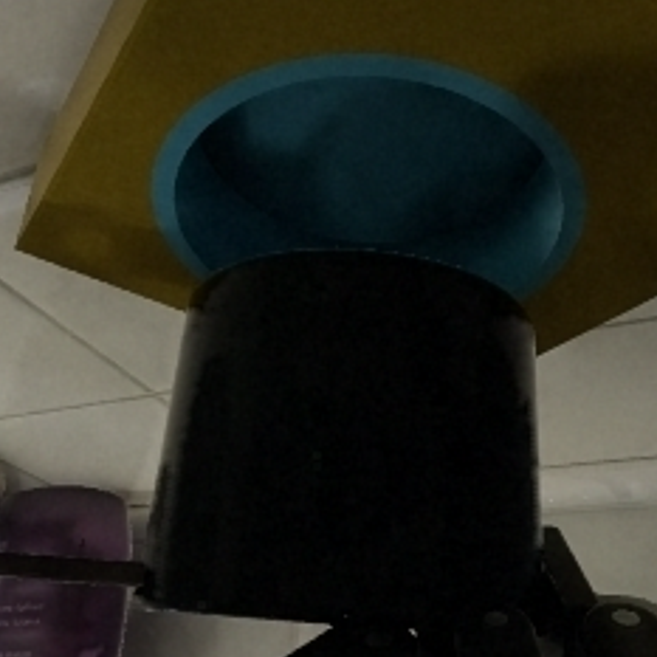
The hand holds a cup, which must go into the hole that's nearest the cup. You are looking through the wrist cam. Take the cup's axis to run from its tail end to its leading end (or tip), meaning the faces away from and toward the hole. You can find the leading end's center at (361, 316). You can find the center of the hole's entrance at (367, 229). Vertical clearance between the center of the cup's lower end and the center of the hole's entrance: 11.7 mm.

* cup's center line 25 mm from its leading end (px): (352, 433)
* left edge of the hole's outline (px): (176, 219)
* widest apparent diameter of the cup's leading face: 335 px
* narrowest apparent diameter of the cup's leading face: 121 px
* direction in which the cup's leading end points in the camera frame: [0.07, -0.97, 0.23]
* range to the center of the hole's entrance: 16.3 cm
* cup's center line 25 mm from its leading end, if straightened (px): (355, 425)
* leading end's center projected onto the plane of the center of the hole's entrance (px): (363, 269)

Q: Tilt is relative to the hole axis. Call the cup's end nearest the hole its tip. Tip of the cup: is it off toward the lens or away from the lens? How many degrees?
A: Toward the lens, 11.3°

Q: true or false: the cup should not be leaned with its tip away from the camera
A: false

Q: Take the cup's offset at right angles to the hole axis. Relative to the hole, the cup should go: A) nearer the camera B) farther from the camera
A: A

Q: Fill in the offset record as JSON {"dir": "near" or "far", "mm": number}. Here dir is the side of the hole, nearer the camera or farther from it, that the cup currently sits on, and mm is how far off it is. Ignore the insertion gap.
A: {"dir": "far", "mm": 13}

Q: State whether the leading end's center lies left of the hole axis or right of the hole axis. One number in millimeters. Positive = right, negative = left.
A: 0
